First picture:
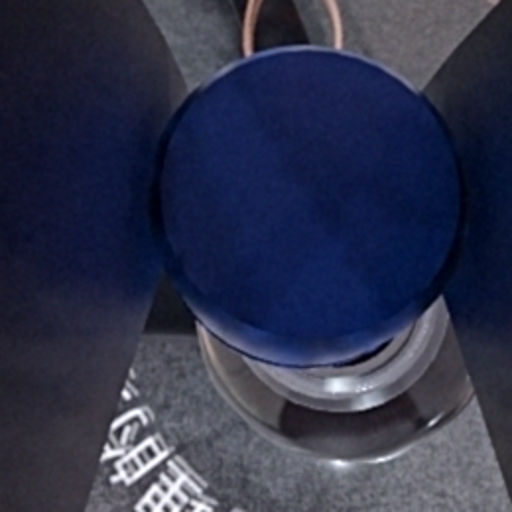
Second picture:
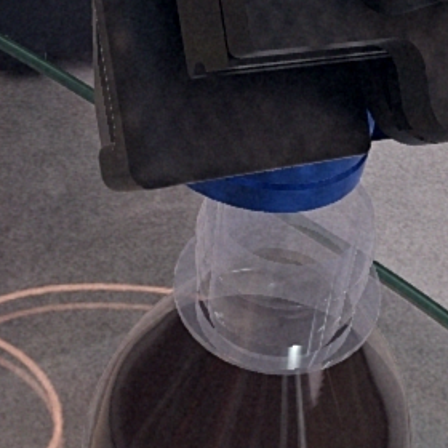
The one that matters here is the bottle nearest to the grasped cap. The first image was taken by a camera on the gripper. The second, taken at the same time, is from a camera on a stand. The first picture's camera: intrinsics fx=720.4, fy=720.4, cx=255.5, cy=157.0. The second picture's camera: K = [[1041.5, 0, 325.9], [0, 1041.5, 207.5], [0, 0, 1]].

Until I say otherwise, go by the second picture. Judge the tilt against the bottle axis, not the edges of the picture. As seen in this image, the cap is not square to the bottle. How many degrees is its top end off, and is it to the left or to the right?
3 degrees, to the right

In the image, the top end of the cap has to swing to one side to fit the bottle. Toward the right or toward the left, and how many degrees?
Toward the left, 3°

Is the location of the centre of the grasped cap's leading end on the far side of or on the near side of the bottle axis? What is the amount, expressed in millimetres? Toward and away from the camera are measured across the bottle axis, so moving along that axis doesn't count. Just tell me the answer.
3.4 mm to the far side

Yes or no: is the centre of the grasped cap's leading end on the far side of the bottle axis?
yes

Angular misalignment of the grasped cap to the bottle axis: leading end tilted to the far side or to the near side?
near side

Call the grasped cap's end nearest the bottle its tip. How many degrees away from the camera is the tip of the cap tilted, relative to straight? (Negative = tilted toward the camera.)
-8°
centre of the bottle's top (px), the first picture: (331, 288)
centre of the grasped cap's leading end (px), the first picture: (299, 230)
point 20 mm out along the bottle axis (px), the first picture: (324, 277)
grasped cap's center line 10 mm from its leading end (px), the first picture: (304, 209)
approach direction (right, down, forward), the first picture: [0.13, 0.23, 0.96]
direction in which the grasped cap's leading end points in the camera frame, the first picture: [0.01, 0.31, 0.95]
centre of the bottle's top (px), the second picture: (291, 209)
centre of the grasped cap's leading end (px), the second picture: (258, 143)
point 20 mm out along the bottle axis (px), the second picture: (308, 105)
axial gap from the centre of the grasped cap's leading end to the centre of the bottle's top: 8.8 mm
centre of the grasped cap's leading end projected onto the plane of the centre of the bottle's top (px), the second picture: (252, 186)
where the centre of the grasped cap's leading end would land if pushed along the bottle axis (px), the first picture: (304, 239)

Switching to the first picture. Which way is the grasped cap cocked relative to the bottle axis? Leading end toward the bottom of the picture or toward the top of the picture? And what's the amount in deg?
5° down
